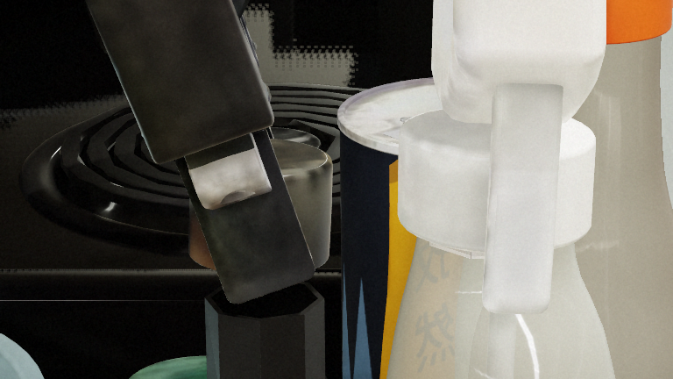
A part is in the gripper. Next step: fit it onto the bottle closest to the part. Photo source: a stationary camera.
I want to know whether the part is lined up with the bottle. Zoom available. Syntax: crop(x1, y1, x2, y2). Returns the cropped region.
crop(150, 119, 410, 379)
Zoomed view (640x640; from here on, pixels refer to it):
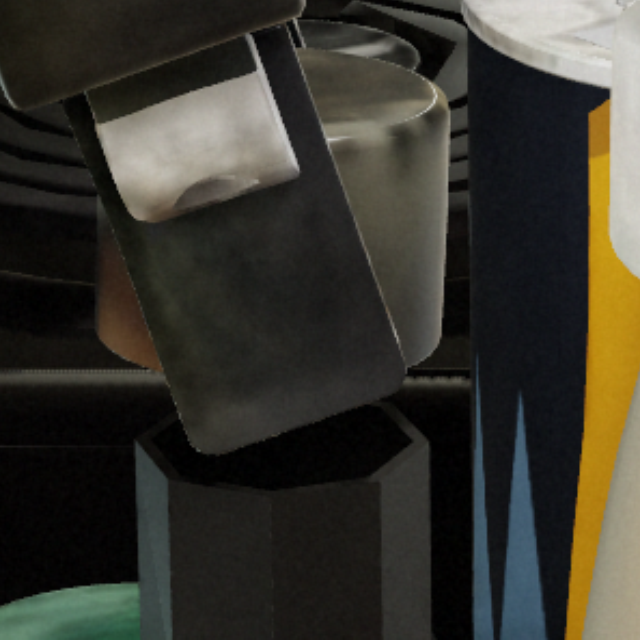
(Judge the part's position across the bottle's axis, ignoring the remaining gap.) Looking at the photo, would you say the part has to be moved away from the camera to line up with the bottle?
No
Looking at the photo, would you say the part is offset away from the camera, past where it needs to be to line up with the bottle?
Yes
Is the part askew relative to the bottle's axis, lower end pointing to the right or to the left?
Left
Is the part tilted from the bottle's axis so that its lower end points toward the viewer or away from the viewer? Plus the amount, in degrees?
Toward, 1 degree
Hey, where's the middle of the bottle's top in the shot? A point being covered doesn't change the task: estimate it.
(279, 440)
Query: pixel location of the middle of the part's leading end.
(267, 334)
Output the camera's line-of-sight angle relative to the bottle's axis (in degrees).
68 degrees
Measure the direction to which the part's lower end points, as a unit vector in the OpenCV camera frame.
[-0.06, 0.95, 0.30]
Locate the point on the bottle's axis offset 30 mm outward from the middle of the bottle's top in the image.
(273, 145)
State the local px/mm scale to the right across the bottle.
10.4
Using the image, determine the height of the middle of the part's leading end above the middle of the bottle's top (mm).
7.9 mm
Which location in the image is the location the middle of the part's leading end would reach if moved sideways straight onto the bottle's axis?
(278, 363)
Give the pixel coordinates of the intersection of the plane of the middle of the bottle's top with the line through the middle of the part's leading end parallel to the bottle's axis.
(269, 410)
